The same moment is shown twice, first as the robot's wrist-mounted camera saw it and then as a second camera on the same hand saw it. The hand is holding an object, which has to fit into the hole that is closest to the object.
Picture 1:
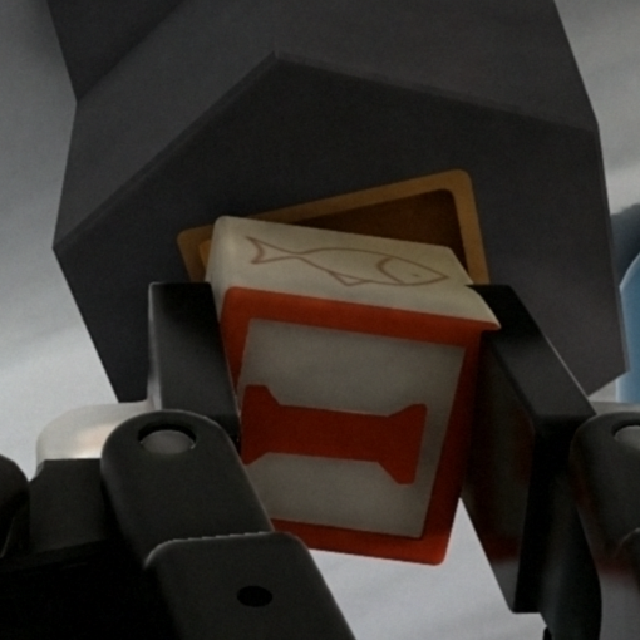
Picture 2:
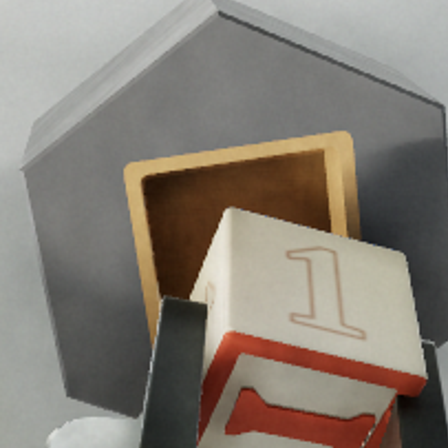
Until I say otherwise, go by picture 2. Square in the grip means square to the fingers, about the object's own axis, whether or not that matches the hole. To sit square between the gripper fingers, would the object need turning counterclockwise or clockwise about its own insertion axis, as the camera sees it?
Counterclockwise

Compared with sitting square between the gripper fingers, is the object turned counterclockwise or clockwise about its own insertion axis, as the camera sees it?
Clockwise

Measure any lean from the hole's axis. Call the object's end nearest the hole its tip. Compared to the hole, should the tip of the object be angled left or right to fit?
Left.

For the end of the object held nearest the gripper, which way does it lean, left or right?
left

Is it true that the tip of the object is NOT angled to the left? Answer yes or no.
yes

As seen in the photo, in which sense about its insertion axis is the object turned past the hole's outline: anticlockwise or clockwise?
clockwise

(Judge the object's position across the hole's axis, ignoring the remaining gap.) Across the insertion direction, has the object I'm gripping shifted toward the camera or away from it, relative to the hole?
It has shifted away from the camera.

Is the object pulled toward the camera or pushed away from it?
pushed

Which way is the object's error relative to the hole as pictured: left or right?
Right

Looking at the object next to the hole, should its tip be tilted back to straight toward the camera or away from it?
Its tip should be tilted back away from the camera.

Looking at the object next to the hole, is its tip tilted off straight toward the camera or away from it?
Its tip is tilted off toward the camera.

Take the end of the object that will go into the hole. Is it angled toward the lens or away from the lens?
Toward the lens
